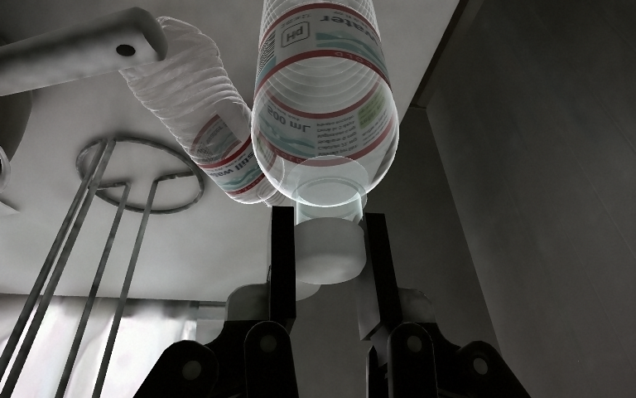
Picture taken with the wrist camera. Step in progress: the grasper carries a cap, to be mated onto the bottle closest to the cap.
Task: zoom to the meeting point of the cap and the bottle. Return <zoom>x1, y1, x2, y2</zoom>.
<zoom>240, 140, 390, 290</zoom>
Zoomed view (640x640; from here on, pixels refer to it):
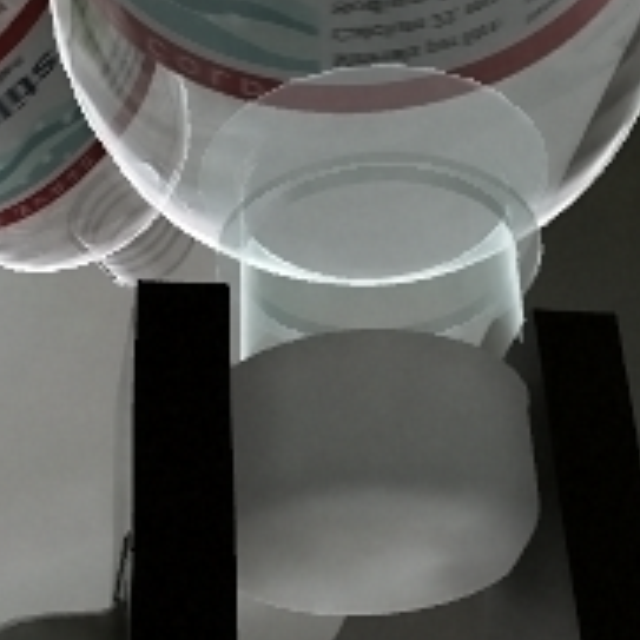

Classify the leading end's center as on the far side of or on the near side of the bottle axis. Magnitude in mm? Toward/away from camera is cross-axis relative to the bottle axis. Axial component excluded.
0.4 mm to the far side

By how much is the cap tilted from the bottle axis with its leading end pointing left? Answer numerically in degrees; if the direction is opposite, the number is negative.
1
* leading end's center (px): (362, 422)
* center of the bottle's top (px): (378, 268)
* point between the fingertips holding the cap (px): (357, 351)
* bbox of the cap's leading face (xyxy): [193, 328, 530, 502]
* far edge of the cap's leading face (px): (368, 501)
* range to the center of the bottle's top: 14.0 cm
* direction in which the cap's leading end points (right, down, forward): [-0.05, -0.80, 0.59]
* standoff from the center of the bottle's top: 15.2 mm
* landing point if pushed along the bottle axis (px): (354, 272)
